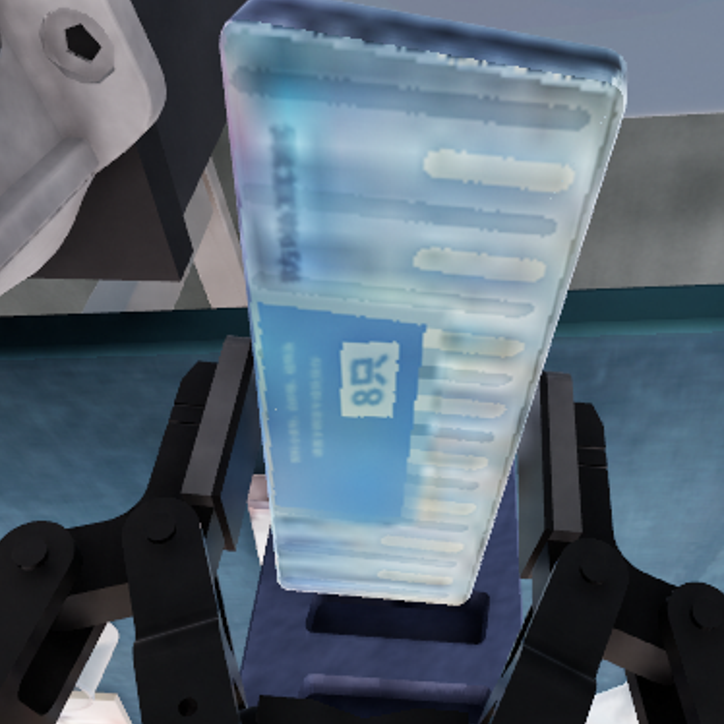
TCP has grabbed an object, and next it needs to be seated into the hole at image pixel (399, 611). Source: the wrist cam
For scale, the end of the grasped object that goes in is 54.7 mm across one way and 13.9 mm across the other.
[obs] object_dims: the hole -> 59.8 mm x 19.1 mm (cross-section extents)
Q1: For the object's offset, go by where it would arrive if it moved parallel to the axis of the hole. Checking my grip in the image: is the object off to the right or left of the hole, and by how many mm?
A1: Left, 7 mm
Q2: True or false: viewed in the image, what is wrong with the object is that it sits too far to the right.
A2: False
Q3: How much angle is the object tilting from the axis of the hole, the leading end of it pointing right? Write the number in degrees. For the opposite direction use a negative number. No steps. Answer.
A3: -1
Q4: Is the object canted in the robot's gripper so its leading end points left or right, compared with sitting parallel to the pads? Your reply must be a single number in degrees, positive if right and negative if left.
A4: 0
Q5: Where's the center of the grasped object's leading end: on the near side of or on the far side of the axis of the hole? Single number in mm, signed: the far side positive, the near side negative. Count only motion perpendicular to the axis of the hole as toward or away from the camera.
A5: -9
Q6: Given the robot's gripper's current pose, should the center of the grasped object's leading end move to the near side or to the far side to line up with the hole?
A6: far side
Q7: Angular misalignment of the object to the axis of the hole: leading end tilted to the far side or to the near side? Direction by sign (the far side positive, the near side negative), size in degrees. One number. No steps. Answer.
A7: 0
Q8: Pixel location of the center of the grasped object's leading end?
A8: [379, 579]
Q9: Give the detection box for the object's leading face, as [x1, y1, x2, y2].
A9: [286, 553, 469, 606]
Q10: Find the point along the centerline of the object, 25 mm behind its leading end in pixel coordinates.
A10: [385, 531]
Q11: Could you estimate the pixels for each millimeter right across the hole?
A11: 3.1
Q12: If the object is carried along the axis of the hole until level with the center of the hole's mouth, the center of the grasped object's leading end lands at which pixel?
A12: [374, 634]
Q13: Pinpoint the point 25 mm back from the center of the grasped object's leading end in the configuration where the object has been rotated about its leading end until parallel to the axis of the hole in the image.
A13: [383, 531]
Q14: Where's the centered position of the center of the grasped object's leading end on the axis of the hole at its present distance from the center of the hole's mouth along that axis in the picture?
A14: [407, 555]
